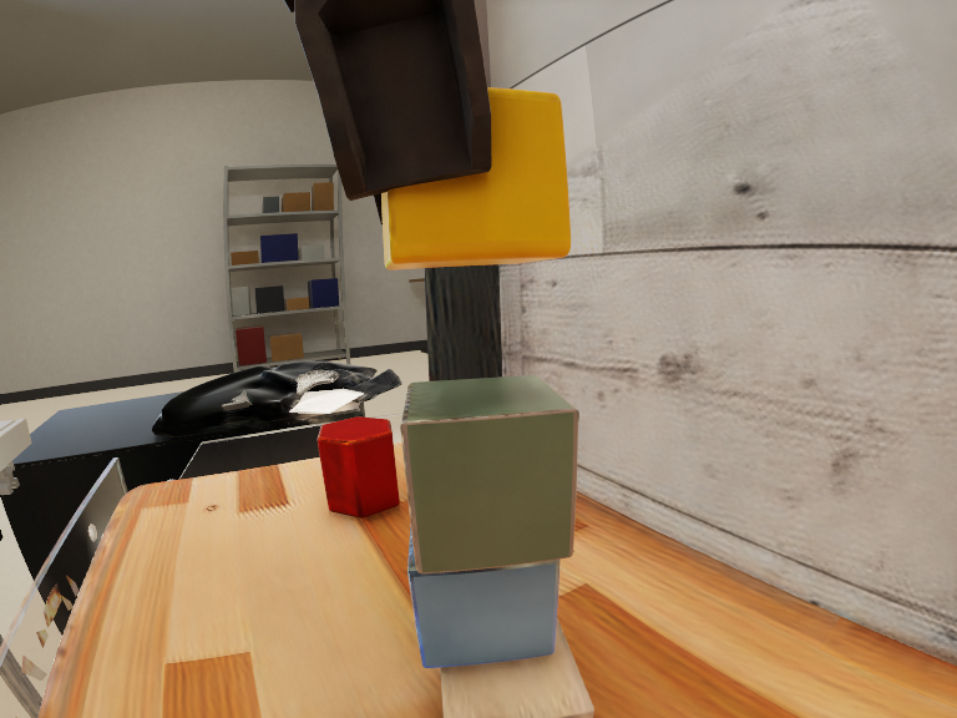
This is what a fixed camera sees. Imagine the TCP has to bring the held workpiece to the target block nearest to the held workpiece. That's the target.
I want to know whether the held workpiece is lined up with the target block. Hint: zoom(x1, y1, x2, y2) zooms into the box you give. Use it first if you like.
zoom(230, 110, 660, 540)
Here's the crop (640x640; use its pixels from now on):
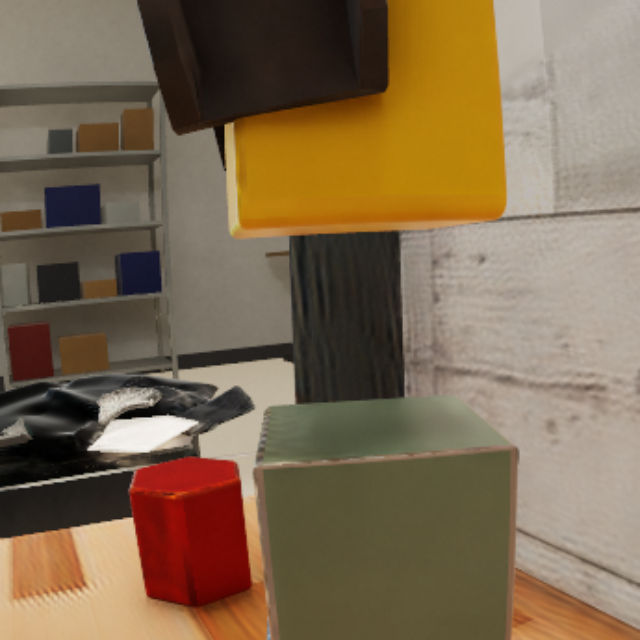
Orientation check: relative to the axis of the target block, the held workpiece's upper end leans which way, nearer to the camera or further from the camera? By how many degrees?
0 deg
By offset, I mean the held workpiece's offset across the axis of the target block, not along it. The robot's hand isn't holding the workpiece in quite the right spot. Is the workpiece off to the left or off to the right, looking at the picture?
It's off to the left.
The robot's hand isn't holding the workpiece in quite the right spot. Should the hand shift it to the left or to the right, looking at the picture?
It should shift it to the right.
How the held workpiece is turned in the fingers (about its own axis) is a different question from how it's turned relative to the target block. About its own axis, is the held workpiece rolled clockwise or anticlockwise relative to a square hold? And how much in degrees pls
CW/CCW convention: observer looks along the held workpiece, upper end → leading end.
9 deg anticlockwise
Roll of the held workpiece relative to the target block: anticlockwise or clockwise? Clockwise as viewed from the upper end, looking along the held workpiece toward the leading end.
anticlockwise
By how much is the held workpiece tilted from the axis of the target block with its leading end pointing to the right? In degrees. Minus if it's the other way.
1
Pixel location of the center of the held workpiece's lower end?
(352, 228)
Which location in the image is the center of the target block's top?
(374, 422)
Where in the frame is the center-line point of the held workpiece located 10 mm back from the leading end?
(348, 149)
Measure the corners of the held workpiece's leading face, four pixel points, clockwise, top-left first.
(237, 229), (510, 219), (428, 230), (229, 240)
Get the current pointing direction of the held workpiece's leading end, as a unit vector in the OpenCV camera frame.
[0.05, 0.98, 0.17]
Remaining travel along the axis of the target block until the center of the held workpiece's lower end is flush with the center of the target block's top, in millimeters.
24.6 mm
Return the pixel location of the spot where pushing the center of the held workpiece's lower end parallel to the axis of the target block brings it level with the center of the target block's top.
(360, 424)
